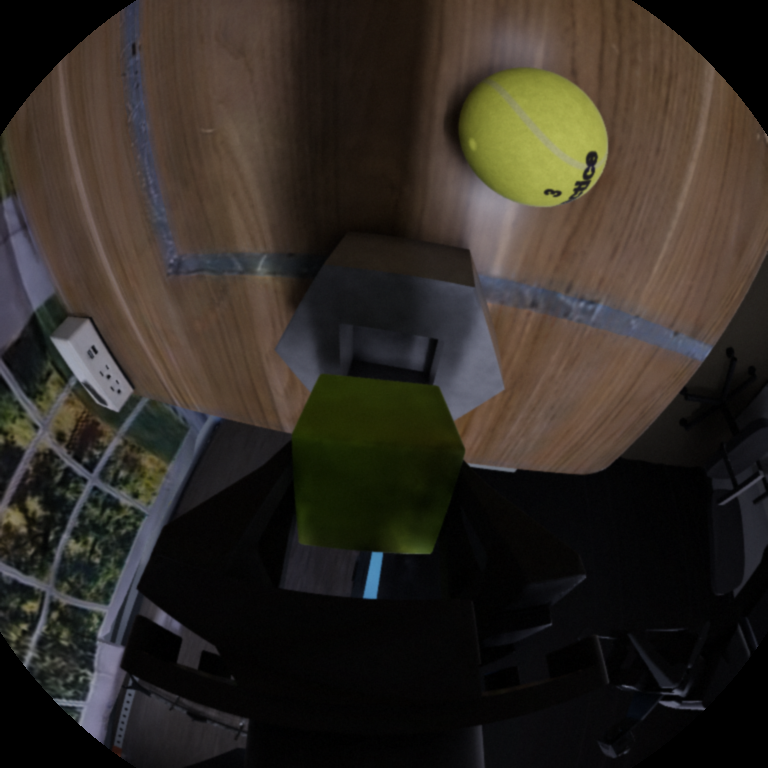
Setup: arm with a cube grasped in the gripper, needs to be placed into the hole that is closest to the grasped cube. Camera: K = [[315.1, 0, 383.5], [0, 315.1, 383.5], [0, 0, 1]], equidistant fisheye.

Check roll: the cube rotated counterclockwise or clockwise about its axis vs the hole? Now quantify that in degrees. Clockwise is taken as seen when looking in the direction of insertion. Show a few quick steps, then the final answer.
Across its leading end, its midline runs from (317, 424) to (429, 435)
Matched to the hole, that would run from (317, 425) to (429, 435)
So it's rolled about 0°
Answer: 0 degrees

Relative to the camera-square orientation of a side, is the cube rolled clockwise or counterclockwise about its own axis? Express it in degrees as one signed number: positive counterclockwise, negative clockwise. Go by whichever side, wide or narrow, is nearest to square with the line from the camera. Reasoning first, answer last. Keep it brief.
Across its leading end, its midline runs from (317, 424) to (429, 435)
Square to the camera, that would run from (318, 428) to (429, 431)
So it's rolled about 4° clockwise
Answer: -4

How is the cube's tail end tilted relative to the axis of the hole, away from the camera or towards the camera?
Towards

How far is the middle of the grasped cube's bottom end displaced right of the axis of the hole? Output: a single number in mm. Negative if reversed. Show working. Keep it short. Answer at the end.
Leading end at (373, 430), hole at (387, 369)
Gap along the axis ≈ 45.2 mm
Pushed straight in, it lands at (387, 368)
Its miss has a component of 0.4 px right
Scale that way ≈ 1.68 px/mm
Offset = 0.4 / 1.68 = 0.2 mm
Answer: 0.2

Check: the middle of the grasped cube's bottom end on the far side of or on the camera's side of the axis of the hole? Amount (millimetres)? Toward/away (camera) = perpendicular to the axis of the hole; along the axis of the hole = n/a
Camera's side, 1.0 mm

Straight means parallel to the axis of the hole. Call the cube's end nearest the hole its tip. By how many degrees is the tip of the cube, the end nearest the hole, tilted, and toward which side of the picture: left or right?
6° to the left

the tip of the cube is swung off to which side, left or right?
left

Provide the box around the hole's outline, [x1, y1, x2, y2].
[339, 323, 445, 407]

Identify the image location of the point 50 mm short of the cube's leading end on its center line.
(371, 500)

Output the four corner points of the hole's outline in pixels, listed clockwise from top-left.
(339, 323), (445, 340), (426, 407), (341, 391)

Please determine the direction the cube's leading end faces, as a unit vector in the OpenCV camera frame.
[-0.01, -0.39, 0.92]

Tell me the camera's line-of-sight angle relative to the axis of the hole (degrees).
45 degrees

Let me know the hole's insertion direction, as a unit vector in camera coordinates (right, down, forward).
[0.16, -0.73, 0.67]

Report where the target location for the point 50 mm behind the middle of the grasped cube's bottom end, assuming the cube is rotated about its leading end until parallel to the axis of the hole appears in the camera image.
(352, 525)
